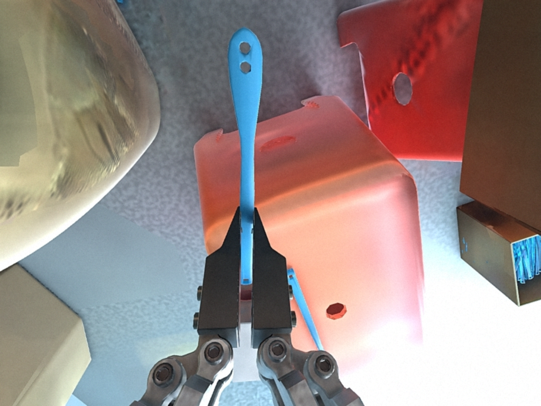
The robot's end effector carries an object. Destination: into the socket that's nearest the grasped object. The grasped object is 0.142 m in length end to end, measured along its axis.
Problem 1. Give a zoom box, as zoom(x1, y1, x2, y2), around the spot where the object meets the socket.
zoom(180, 210, 280, 310)
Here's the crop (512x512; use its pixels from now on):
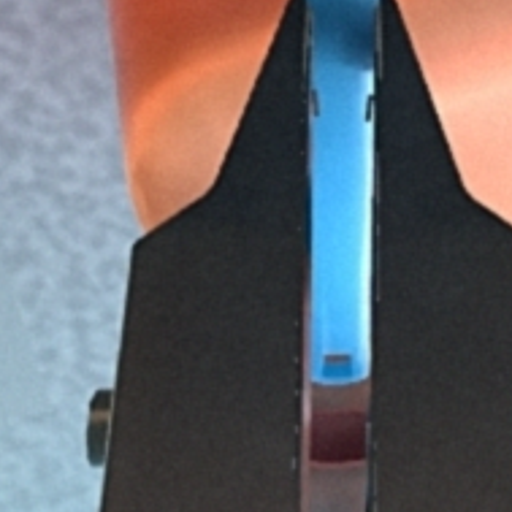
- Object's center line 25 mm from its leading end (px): (337, 250)
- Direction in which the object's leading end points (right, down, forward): [-0.07, 0.74, 0.67]

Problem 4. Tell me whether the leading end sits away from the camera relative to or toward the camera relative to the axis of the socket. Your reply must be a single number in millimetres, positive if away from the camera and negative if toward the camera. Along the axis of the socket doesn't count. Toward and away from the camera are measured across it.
2
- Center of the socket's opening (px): (337, 437)

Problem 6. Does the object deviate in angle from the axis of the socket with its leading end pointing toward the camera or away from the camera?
Away

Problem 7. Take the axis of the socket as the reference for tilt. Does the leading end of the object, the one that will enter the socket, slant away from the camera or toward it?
away
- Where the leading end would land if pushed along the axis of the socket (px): (336, 427)
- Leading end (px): (336, 367)
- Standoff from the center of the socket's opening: 10 mm
